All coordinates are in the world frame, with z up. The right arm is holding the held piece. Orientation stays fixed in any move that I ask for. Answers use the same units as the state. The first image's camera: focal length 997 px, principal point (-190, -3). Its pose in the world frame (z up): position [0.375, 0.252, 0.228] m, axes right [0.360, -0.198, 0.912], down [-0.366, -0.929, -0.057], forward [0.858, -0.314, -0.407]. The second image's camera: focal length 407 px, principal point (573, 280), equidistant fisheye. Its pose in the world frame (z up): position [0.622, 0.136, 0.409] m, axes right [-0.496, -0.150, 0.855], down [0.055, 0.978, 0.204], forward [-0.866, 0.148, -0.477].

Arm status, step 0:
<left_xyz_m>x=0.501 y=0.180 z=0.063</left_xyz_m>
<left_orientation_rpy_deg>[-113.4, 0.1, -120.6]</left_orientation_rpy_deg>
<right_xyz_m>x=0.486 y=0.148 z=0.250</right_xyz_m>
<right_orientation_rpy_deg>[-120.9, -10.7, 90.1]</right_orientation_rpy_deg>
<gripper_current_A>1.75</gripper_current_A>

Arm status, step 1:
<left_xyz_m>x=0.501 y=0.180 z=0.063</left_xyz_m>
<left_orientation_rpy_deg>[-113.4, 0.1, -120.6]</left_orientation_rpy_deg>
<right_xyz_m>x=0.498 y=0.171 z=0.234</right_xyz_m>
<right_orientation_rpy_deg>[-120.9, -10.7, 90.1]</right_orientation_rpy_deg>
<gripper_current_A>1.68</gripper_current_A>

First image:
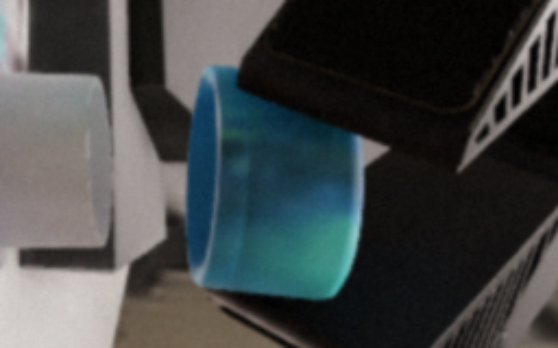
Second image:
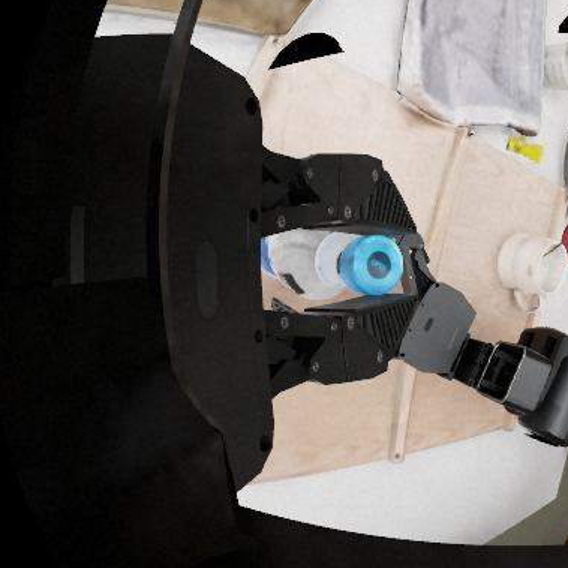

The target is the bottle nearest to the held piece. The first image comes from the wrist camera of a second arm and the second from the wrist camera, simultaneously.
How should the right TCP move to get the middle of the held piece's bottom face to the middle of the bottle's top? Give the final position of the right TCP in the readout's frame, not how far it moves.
x=0.498 y=0.173 z=0.220

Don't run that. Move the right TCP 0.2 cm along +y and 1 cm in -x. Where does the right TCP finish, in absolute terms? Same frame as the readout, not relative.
x=0.488 y=0.173 z=0.234
